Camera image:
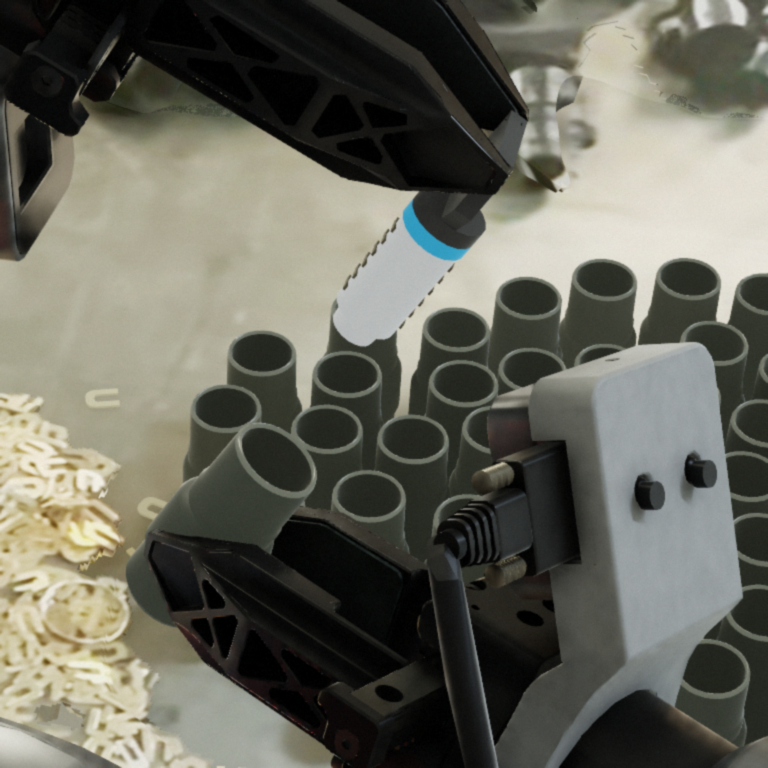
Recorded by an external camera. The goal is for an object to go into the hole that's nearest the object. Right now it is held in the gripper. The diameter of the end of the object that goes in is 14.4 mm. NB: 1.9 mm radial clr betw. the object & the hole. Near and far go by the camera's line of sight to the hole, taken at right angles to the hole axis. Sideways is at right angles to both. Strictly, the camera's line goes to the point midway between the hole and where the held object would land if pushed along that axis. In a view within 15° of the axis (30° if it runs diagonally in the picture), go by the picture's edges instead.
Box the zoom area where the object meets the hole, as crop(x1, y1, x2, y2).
crop(120, 130, 570, 580)
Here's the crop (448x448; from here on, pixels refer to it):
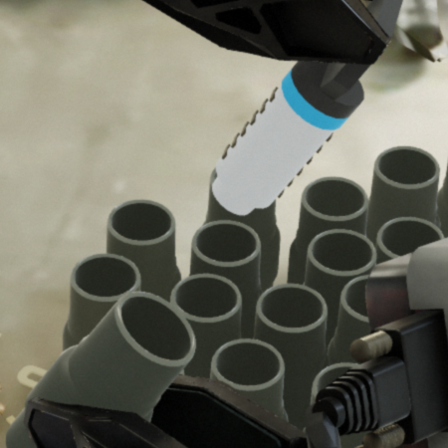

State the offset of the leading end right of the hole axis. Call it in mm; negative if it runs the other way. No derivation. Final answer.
-5.6

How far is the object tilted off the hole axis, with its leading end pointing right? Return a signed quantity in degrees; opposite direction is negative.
-1

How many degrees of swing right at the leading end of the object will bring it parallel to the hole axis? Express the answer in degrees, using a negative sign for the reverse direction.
1

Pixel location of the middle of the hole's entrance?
(157, 326)

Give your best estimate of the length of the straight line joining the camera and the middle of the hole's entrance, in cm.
53.0 cm

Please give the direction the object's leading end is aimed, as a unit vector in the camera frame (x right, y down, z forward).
[-0.55, 0.63, 0.54]

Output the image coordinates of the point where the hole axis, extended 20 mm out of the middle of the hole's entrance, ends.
(205, 269)

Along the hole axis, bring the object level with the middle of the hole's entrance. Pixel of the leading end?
(136, 312)
